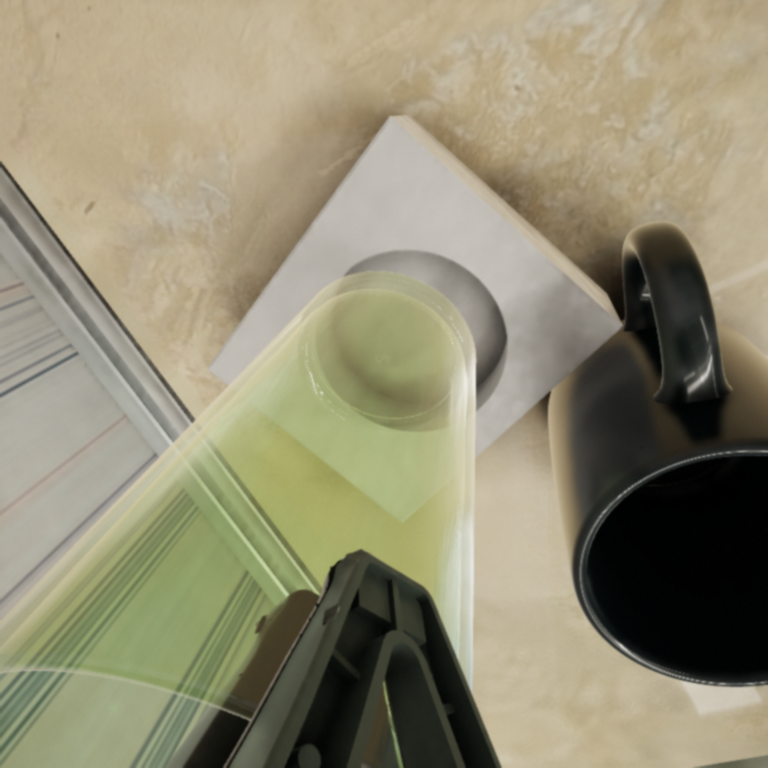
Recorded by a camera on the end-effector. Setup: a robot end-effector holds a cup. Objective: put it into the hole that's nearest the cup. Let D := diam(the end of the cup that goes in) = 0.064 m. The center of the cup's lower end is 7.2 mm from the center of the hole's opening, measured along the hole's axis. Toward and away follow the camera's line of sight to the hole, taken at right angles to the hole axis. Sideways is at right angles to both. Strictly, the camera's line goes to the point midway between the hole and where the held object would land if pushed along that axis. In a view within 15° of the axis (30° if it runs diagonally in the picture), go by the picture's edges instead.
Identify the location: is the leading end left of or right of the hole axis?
Left
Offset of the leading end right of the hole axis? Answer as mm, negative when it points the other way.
-6.0
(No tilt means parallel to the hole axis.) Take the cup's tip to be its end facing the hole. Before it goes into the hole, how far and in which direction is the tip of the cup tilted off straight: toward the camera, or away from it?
8° toward the camera
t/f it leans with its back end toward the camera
false
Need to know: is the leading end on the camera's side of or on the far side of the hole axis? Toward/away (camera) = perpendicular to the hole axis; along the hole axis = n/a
Far side
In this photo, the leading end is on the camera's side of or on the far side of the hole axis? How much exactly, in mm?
Far side, 3.4 mm
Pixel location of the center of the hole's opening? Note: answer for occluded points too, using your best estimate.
(408, 346)
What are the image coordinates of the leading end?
(385, 354)
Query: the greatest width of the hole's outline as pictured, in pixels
194 px
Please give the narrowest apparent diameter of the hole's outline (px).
179 px
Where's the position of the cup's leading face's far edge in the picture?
(354, 417)
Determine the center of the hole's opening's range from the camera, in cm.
20.9 cm
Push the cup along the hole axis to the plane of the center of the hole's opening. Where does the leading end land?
(389, 347)
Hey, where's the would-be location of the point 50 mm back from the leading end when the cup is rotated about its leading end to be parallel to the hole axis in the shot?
(349, 423)
